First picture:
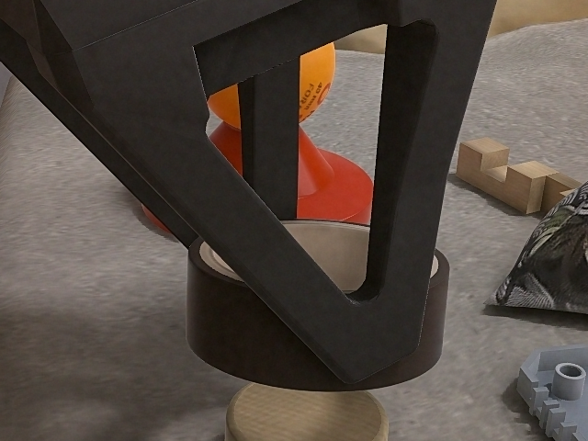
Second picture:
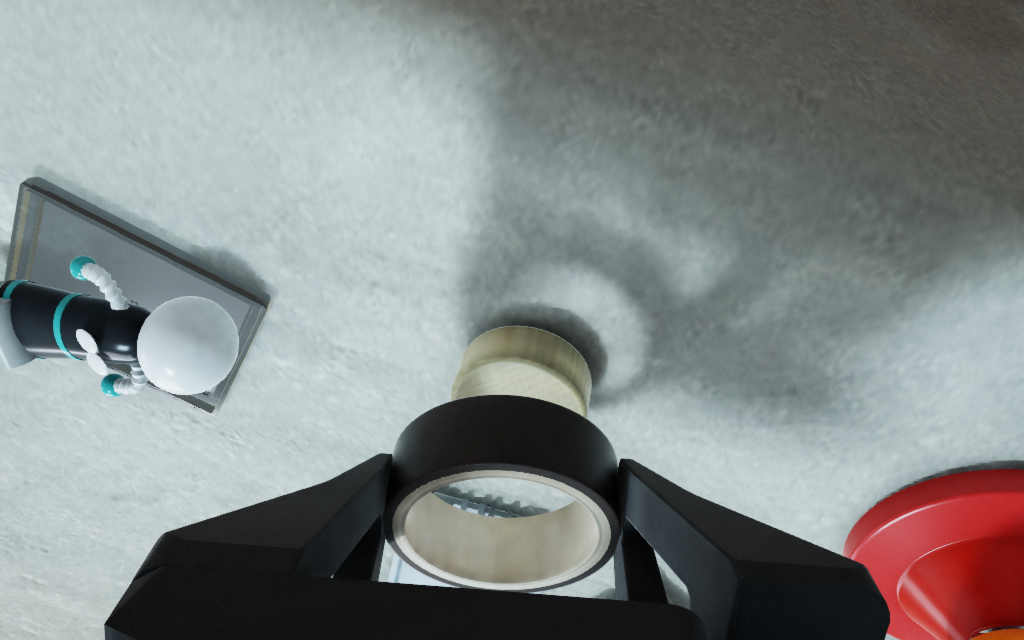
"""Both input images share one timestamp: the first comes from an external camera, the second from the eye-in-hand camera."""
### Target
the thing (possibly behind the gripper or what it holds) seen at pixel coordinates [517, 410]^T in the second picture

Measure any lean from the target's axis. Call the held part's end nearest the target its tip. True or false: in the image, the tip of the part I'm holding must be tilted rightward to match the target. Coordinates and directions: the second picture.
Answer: True
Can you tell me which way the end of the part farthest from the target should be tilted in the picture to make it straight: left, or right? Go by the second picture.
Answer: Left
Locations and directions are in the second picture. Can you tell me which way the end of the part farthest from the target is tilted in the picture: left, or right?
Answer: Right
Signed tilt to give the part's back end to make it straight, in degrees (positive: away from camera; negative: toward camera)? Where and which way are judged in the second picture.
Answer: -3°
